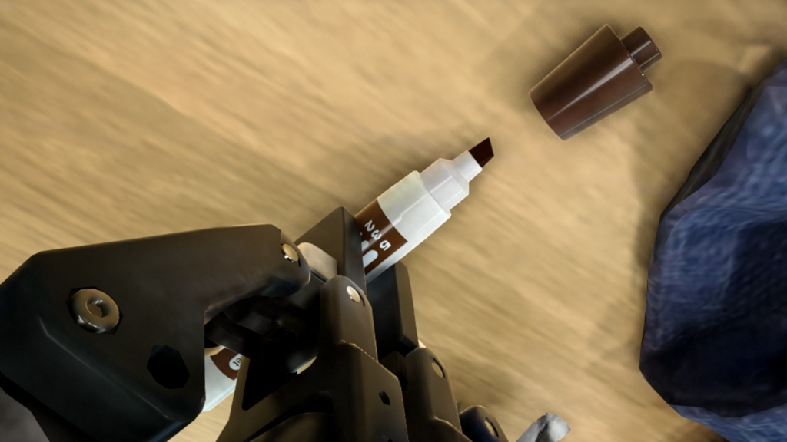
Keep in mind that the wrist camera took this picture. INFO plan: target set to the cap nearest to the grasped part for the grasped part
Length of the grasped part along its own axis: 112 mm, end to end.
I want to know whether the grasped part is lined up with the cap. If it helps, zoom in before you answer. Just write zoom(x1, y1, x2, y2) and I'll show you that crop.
zoom(390, 40, 590, 240)
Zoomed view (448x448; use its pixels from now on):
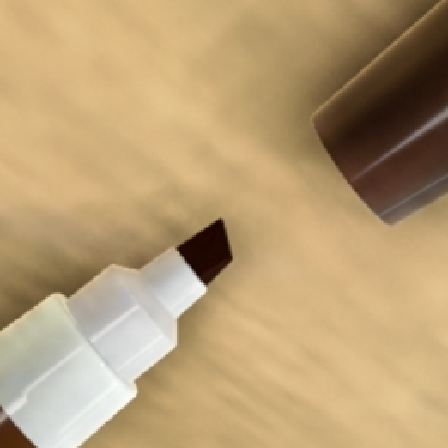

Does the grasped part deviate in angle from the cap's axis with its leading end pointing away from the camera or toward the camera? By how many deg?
Away, 14 degrees

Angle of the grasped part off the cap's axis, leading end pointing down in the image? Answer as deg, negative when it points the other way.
-3

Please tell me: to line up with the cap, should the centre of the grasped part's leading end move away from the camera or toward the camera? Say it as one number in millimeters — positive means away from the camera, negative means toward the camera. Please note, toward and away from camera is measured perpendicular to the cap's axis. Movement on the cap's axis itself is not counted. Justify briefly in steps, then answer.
Leading end at (231, 229), cap at (351, 171)
Gap along the axis ≈ 15.2 mm
Pushed straight in, it lands at (339, 150)
Its miss has a component of 2.5 px away from the camera
Scale that way ≈ 1.26 px/mm
Offset = 2.5 / 1.26 = 2.0 mm
Final answer: -2.0

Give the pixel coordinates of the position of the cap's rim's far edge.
(358, 165)

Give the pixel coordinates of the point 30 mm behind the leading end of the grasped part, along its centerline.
(35, 387)

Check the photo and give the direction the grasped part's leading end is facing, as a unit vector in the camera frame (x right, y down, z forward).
[0.77, -0.61, -0.19]

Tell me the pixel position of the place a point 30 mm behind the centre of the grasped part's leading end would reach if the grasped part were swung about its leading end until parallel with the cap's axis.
(41, 368)
